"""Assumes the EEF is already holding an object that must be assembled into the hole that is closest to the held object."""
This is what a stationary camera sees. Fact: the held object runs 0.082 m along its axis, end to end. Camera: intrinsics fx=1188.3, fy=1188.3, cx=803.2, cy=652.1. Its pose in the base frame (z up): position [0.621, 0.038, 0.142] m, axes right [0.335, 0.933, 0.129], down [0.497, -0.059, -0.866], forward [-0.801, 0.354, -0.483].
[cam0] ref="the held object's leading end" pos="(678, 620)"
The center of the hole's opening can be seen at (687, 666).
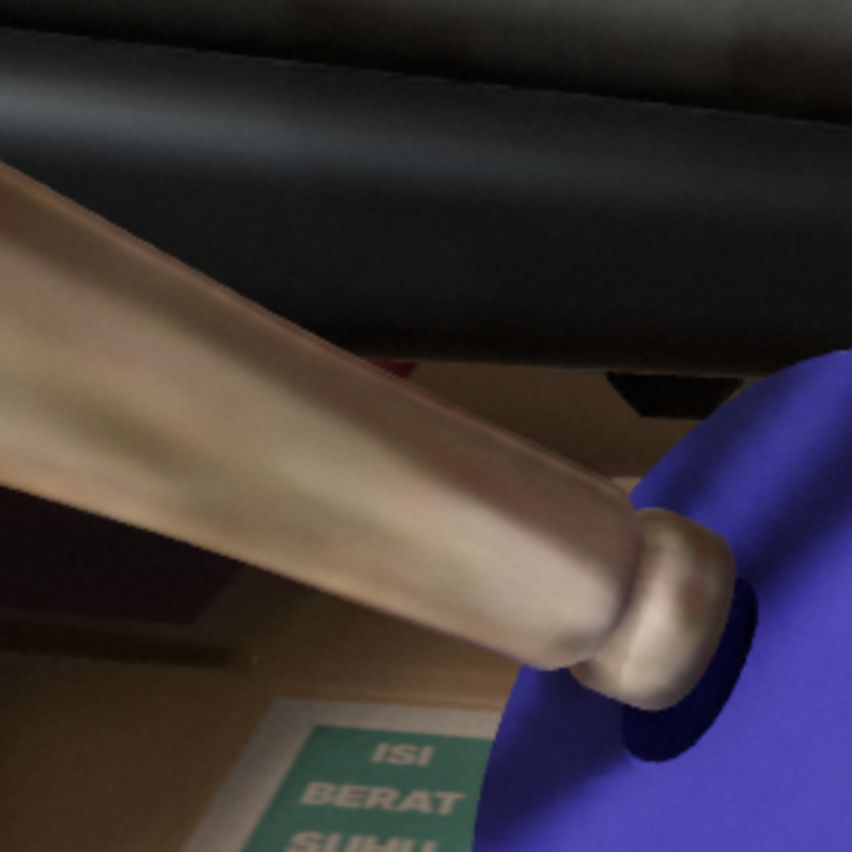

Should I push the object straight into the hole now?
No. Tilt the object's rear end 6° toward the top of the picture and 5° further from the camera, pivoting on its leading end. Move the object 3 mm toward the bottom of the picture. Then push it straight in.
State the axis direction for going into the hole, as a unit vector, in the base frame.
[0.00, 0.83, -0.56]
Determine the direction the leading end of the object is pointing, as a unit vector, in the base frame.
[-0.11, 0.87, -0.49]
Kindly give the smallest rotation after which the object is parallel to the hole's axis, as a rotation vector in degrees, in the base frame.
[-5, -4, -5]
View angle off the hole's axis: 60°
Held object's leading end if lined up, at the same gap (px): (657, 650)
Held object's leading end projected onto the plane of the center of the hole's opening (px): (707, 638)
